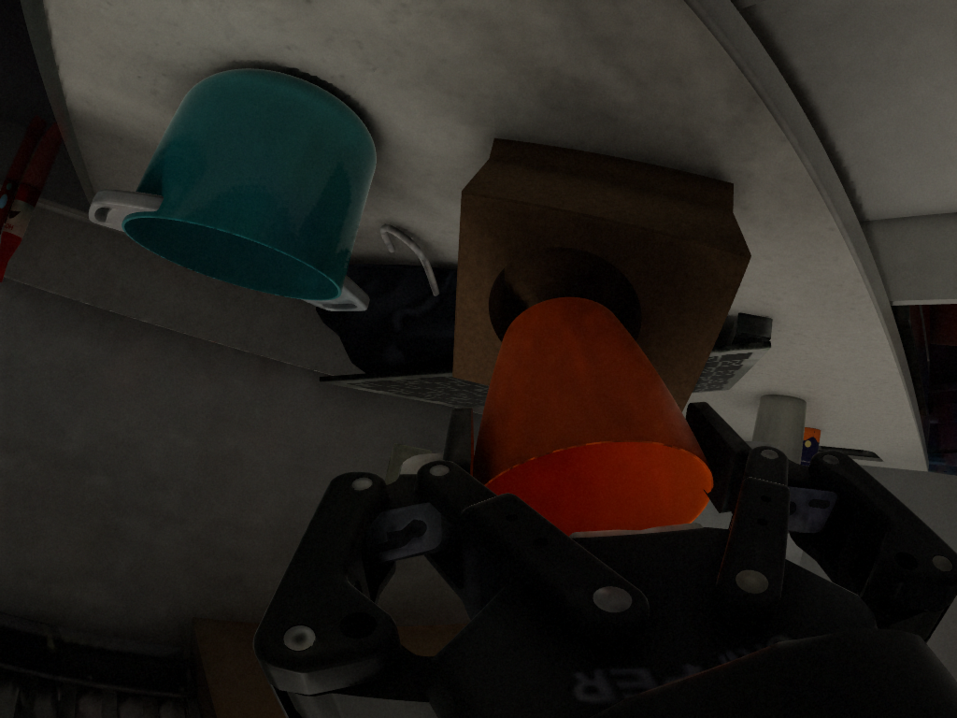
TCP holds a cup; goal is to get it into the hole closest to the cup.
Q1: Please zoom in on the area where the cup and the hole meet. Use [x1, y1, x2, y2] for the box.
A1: [390, 160, 770, 540]
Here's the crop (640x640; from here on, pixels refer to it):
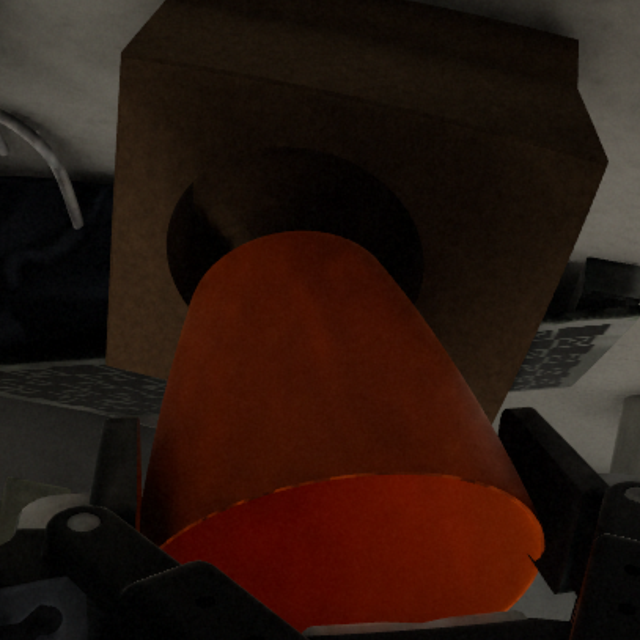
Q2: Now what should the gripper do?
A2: Swing the cup's back end 16° left, pivoting on its leading end. Shift the cup 2.2 mm left and 9.0 mm toward the camera. Then slide it straight in.
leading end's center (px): (291, 311)
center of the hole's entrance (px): (293, 264)
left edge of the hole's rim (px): (166, 236)
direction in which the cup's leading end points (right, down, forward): [0.00, -0.68, 0.73]
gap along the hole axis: 7.0 mm
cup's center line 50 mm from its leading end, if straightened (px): (256, 462)
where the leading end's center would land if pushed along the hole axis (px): (295, 294)
